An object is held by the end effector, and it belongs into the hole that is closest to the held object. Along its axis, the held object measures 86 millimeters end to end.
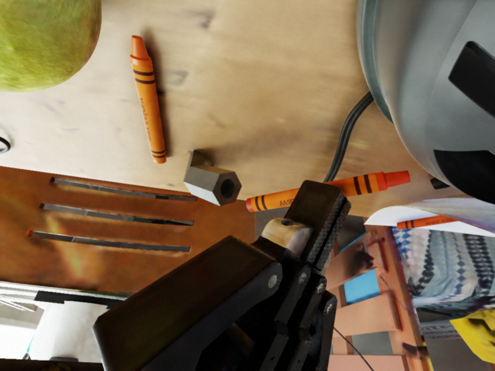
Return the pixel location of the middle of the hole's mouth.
(227, 188)
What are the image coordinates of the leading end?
(248, 205)
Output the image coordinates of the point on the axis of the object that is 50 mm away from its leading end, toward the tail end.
(326, 191)
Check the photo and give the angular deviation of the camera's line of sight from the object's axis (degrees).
55°
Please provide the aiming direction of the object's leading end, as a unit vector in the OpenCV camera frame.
[-0.80, 0.19, 0.57]
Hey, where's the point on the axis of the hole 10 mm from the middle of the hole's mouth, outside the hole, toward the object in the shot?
(238, 192)
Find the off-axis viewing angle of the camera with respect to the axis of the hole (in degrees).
39°
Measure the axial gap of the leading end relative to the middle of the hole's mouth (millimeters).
3.3 mm
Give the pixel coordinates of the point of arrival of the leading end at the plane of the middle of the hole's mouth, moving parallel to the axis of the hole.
(245, 204)
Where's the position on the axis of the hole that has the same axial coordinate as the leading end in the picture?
(231, 189)
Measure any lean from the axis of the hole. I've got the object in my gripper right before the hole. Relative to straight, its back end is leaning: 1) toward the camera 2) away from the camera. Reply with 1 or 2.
2
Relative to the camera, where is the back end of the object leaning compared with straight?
Away from the camera
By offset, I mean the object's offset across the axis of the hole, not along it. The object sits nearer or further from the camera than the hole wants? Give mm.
Further, 17.7 mm.
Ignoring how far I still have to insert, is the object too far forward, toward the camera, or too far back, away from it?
It's too far back.
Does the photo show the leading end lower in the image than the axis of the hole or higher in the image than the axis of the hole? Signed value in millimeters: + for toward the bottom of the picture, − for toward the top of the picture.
5.4
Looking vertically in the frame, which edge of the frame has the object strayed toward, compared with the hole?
The bottom edge
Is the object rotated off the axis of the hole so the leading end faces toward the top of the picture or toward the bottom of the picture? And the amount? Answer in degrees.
down, 24°
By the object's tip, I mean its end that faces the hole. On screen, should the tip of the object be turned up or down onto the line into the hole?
up
